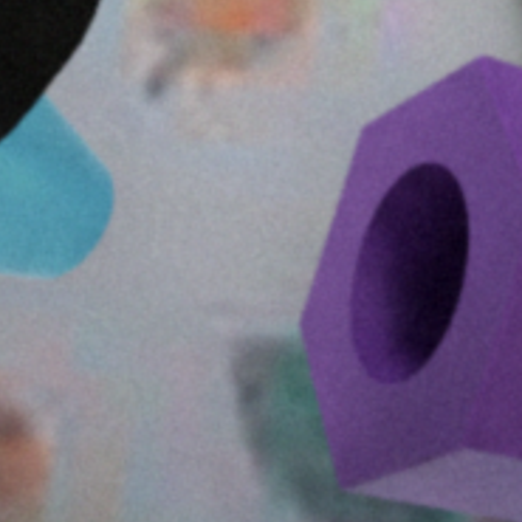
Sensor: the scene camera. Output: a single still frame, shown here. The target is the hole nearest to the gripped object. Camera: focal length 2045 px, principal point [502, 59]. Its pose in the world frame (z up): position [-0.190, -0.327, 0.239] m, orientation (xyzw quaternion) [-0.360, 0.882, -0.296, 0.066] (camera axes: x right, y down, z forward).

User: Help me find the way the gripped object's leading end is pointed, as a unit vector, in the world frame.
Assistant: [-0.58, -0.46, -0.67]

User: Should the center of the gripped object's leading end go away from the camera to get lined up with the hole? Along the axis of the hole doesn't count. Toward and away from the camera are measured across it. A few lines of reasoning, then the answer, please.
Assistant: Leading end at [78, 224], hole at [407, 272]
Gap along the axis ≈ 34.7 mm
Pushed straight in, it lands at [410, 301]
Its miss has a component of 9.5 px toward the camera
Scale that way ≈ 4.91 px/mm
Offset = 9.5 / 4.91 = 1.9 mm
Final answer: Yes

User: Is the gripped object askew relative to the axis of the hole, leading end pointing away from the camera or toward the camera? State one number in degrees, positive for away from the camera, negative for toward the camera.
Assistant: 9

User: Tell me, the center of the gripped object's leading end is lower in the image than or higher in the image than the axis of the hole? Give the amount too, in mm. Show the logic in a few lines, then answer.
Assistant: Leading end at [78, 224], hole at [407, 272]
Gap along the axis ≈ 34.7 mm
Pushed straight in, it lands at [410, 301]
Its miss has a component of 28.3 px down in the image
Scale that way ≈ 10.25 px/mm
Offset = 28.3 / 10.25 = 2.8 mm
Final answer: 2.8 mm lower

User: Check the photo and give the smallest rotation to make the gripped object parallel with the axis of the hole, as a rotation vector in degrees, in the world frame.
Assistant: [-13, 8, 6]

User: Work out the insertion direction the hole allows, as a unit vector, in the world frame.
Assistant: [-0.60, -0.65, -0.47]

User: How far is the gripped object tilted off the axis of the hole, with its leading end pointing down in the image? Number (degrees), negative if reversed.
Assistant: 13

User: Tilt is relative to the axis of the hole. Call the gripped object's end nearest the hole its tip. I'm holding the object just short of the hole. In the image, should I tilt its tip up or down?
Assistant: Up

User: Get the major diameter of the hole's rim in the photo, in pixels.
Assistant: 227

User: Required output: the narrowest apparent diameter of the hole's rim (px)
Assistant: 108

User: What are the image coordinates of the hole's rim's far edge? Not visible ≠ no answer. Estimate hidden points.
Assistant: [356, 260]

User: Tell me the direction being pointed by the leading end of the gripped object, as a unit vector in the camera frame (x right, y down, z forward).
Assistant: [0.67, 0.47, 0.58]

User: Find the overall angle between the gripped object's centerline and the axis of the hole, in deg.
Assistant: 16

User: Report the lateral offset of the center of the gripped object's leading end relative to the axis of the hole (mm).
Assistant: 3.4
